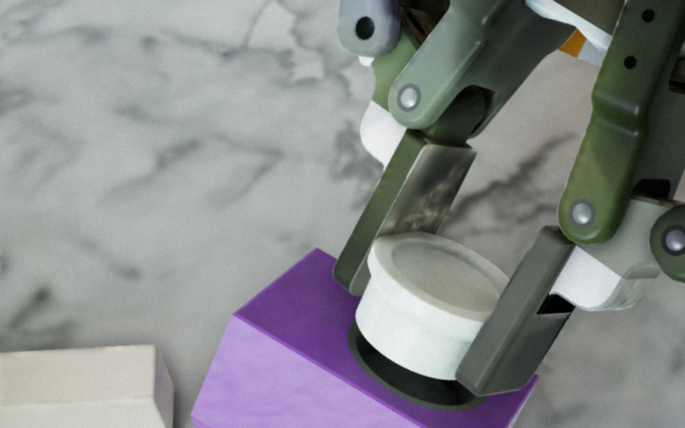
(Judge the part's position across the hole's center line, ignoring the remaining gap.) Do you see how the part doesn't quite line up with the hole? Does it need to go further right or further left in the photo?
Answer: It needs to go further right.

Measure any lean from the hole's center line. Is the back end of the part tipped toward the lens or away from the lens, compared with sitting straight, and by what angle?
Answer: Away from the lens, 2°

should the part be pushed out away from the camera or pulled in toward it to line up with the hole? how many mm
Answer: pushed out away from the camera, 4.9 mm
